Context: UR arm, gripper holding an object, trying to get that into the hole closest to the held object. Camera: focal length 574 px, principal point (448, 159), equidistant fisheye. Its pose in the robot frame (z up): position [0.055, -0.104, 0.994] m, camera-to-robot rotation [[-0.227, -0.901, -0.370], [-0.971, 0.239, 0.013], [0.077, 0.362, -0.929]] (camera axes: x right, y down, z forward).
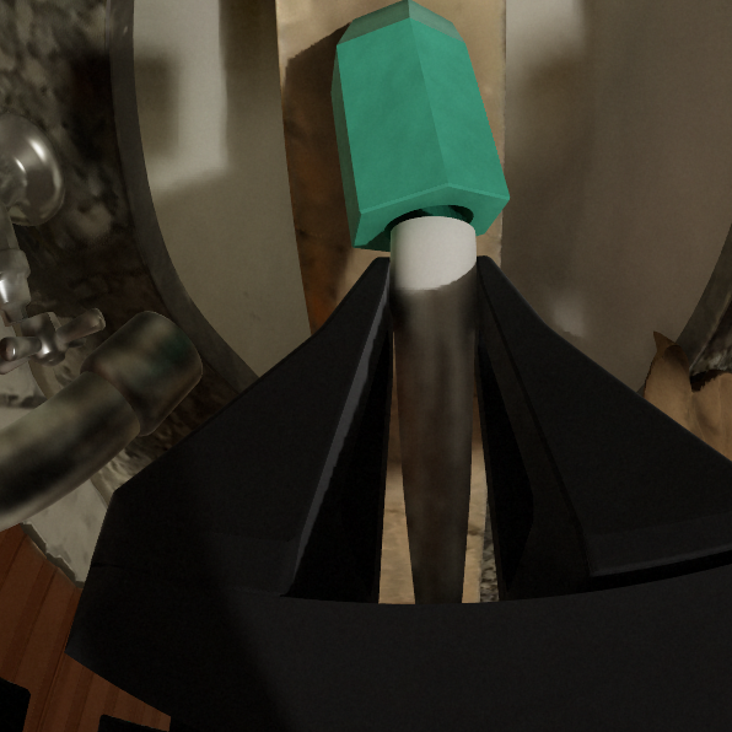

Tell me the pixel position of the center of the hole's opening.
(428, 225)
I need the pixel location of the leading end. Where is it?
(433, 235)
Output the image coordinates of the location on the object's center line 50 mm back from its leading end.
(437, 494)
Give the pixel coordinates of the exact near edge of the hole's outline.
(425, 207)
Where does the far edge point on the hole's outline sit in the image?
(432, 240)
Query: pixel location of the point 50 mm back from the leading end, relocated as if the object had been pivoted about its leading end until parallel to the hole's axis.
(489, 487)
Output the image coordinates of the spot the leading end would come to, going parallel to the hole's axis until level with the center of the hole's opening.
(430, 220)
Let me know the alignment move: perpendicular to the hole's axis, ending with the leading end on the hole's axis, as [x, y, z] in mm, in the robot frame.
[-1.6, 0.6, -1.4]
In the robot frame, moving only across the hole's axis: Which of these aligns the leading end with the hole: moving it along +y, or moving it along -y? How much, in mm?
+y, 1 mm
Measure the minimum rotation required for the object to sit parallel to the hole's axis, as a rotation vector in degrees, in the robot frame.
[8, -5, 7]
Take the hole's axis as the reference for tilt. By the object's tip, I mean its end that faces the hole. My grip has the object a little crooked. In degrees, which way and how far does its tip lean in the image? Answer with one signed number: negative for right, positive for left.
-10°
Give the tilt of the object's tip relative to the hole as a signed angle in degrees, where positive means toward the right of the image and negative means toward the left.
+10°
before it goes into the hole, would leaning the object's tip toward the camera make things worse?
no
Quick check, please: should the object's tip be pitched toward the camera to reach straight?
Yes
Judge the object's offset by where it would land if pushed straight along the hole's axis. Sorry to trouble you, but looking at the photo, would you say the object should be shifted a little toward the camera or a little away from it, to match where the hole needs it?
away
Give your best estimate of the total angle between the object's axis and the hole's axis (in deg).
11 deg
